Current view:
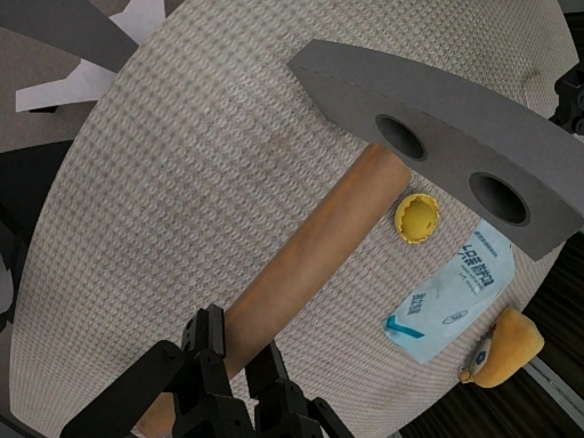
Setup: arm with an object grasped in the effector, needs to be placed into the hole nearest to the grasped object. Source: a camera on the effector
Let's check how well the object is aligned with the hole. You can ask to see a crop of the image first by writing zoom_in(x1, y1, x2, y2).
zoom_in(200, 50, 490, 340)
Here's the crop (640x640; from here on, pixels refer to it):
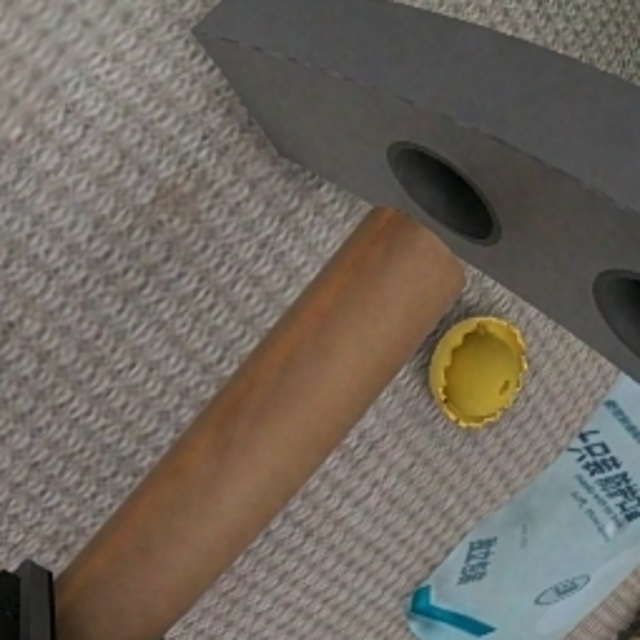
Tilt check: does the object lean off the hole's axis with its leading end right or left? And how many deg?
Left, 2°
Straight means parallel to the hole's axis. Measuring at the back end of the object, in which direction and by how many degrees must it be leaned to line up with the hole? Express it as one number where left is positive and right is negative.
+2°
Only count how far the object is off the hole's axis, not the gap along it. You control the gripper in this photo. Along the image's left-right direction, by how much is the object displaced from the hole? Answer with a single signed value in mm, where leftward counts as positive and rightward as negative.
-3.5 mm
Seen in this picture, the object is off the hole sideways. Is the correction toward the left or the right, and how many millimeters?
Toward the left, 3.5 mm
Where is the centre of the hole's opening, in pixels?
(442, 195)
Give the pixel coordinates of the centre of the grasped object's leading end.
(417, 248)
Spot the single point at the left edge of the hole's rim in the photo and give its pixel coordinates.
(395, 154)
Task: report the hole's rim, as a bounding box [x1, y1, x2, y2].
[394, 148, 493, 239]
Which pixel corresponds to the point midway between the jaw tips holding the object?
(75, 633)
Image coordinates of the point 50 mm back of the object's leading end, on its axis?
(277, 418)
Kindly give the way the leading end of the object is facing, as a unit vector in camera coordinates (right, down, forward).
[0.64, -0.76, -0.06]
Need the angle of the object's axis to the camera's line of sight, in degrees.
71°
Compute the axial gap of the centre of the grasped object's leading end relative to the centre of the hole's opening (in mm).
13.5 mm
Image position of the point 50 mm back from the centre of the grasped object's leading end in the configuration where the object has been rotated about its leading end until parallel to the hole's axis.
(272, 413)
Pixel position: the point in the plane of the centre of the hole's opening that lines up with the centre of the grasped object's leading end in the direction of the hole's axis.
(452, 206)
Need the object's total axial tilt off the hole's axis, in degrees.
3°
